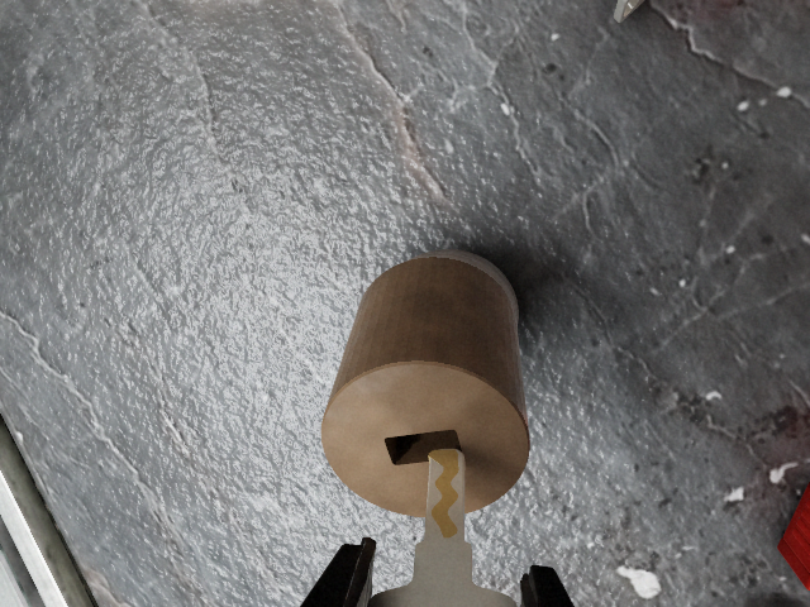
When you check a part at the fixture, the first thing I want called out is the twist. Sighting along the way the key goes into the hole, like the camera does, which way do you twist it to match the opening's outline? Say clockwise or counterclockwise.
counterclockwise
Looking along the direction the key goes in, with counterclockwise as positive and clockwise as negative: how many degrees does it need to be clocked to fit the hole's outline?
8°
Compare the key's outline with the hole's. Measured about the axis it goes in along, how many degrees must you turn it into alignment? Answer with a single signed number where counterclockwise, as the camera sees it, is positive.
+8 degrees
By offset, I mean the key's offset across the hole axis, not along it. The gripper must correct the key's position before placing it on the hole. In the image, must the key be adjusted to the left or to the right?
To the left
